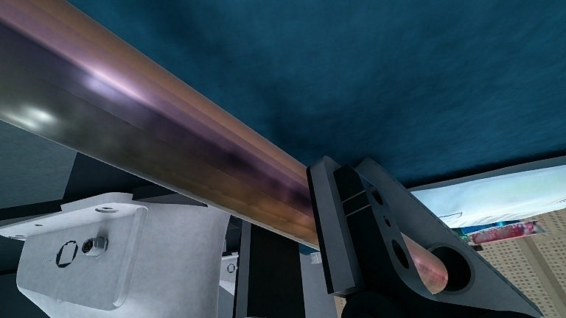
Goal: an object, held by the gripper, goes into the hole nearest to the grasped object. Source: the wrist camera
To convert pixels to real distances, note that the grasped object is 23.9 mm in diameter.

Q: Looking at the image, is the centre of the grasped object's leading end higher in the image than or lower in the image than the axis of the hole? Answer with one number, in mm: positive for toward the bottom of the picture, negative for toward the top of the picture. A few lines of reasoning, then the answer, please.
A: Leading end at (426, 273), hole at (444, 267)
Gap along the axis ≈ 6.8 mm
Pushed straight in, it lands at (428, 272)
Its miss has a component of 5.4 px toward the bottom of the picture
Scale that way ≈ 1.77 px/mm
Offset = 5.4 / 1.77 = 3.1 mm
So: 3.1

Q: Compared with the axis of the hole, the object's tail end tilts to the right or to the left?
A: left

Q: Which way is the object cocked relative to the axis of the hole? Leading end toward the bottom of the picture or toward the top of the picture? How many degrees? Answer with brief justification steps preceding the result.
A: Leading end at (426, 273)
50 mm back along its center line: (390, 253)
If it were straight, that would be at (403, 280)
The difference has a component of 26.9 px toward the top of the picture
At about 2.25 px/mm, that's 26.9 / 2.25 = 12.0 mm
Its tail end leans asin(12.0 / 50) = 14° that way, so its leading end points toward the bottom of the picture
So: 14° down

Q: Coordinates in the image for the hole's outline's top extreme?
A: (439, 245)

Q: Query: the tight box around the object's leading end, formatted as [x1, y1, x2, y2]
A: [407, 253, 448, 294]

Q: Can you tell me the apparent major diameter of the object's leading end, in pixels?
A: 45

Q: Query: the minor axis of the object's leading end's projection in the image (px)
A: 37

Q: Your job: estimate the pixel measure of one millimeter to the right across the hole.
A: 1.9

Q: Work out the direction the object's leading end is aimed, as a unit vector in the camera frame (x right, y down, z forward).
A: [0.70, 0.47, 0.54]
